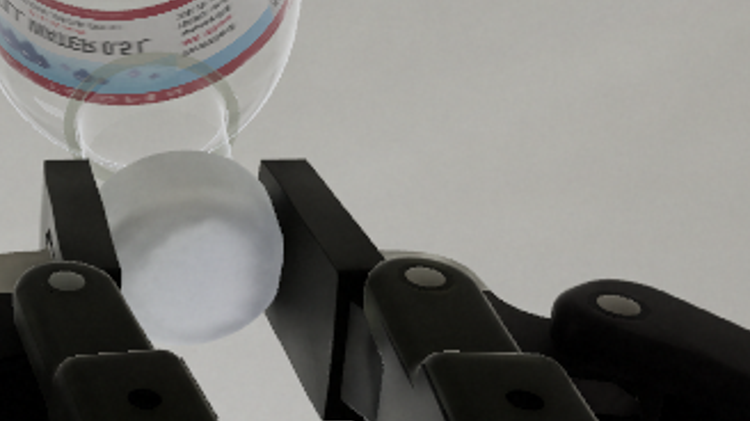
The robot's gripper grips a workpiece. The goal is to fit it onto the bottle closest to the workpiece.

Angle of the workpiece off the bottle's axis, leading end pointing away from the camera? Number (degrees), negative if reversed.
6.7
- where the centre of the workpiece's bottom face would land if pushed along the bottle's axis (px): (171, 194)
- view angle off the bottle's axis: 41.5 degrees
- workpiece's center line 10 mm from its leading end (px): (187, 270)
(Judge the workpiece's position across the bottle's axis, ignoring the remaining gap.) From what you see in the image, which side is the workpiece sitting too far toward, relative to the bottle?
The right
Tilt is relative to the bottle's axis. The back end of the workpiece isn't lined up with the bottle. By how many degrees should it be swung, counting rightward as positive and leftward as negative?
-3.9°
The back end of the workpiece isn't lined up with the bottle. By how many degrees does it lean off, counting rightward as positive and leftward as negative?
+3.9°
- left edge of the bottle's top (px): (82, 177)
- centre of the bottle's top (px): (156, 167)
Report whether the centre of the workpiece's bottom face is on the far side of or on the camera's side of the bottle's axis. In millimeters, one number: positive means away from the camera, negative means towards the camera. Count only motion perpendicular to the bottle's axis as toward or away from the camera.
6
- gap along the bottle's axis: 7 mm
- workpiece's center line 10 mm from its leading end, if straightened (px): (183, 277)
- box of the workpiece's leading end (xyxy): [81, 148, 272, 300]
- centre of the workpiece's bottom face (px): (176, 227)
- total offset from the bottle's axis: 6 mm
